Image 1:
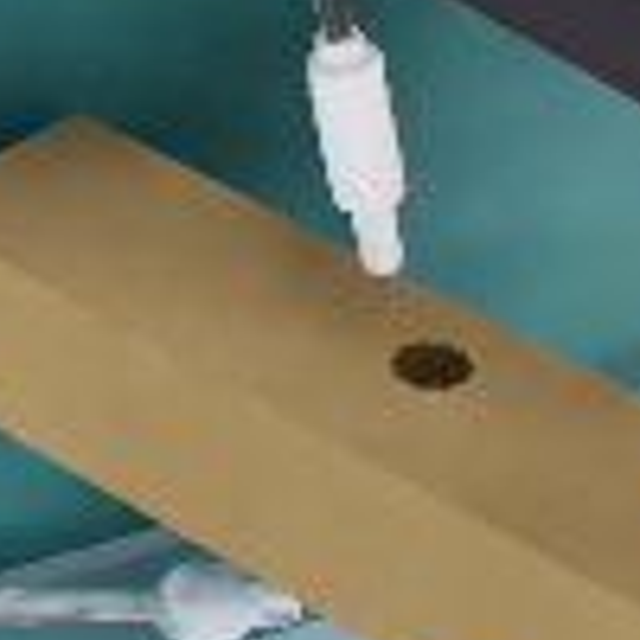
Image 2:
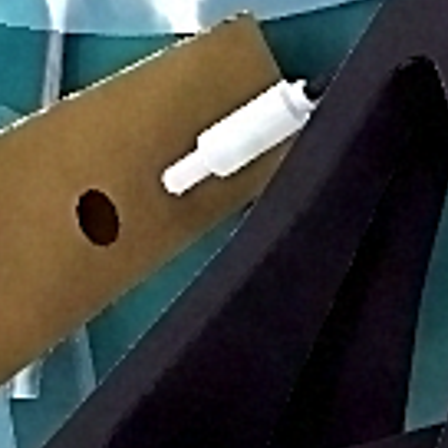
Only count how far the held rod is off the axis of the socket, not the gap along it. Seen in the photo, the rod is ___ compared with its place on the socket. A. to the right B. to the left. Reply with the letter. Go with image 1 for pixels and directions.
B
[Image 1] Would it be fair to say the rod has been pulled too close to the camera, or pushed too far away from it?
pushed
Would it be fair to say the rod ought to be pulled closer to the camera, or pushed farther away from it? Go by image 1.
pulled
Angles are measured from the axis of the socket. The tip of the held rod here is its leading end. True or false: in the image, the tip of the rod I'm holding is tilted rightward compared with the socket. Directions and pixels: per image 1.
True
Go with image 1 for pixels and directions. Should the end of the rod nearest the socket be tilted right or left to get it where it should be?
left
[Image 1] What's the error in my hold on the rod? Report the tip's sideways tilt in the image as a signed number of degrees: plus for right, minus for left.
14°
